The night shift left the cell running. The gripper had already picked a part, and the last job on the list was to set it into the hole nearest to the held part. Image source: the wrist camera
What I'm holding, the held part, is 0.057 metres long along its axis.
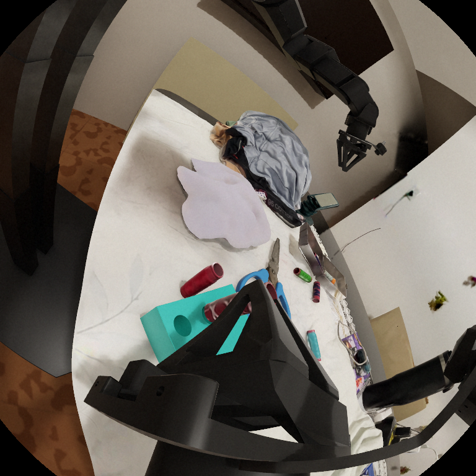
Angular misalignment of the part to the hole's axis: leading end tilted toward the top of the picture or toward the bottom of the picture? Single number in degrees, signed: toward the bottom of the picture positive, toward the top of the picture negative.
-6.1
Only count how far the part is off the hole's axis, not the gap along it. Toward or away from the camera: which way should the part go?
Away from the camera
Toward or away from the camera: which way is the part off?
Toward the camera
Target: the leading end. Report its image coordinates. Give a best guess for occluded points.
(210, 313)
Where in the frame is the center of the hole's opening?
(209, 314)
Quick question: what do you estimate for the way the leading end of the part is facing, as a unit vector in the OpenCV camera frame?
[-0.74, 0.43, 0.52]
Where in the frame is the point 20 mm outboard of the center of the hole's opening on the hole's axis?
(224, 307)
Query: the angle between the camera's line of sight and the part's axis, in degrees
43.1
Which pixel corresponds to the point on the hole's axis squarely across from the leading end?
(216, 311)
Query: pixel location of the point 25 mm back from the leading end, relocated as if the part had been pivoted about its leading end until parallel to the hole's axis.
(231, 303)
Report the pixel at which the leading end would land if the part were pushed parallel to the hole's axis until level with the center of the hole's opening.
(203, 316)
